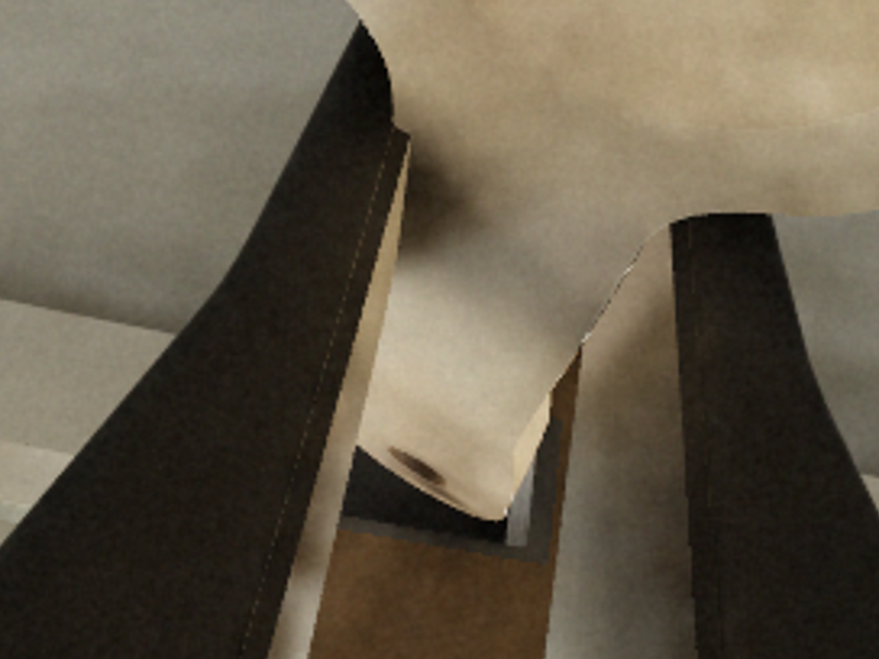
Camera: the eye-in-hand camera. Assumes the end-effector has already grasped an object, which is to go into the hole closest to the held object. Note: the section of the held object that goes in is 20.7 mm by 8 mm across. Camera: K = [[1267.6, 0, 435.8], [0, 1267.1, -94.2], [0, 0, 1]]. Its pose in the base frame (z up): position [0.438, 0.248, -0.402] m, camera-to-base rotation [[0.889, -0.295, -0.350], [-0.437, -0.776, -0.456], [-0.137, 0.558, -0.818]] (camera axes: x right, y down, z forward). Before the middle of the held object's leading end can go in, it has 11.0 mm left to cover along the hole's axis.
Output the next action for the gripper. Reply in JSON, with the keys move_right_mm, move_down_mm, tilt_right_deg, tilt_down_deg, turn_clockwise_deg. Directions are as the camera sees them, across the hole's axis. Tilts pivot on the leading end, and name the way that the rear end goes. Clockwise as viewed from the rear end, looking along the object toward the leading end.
{"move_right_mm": 0.1, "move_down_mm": -0.2, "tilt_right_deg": -1, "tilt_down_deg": 0, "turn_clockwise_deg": -21}

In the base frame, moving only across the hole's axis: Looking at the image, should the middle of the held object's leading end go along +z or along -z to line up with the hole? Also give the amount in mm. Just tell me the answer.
-z, 0.2 mm

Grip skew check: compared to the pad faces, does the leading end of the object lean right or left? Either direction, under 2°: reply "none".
none

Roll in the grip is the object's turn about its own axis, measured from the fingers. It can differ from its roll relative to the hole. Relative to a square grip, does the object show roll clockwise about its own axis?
Yes

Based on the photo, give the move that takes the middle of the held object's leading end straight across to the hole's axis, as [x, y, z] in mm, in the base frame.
[0.1, 0.0, -0.2]
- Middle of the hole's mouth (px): (425, 468)
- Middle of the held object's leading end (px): (429, 451)
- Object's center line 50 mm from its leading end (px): (469, 330)
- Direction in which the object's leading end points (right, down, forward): [-0.07, 0.56, 0.83]
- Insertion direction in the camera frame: [-0.05, 0.56, 0.83]
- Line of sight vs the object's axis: 11°
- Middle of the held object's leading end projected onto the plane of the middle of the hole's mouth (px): (424, 469)
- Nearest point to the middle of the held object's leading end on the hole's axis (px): (430, 450)
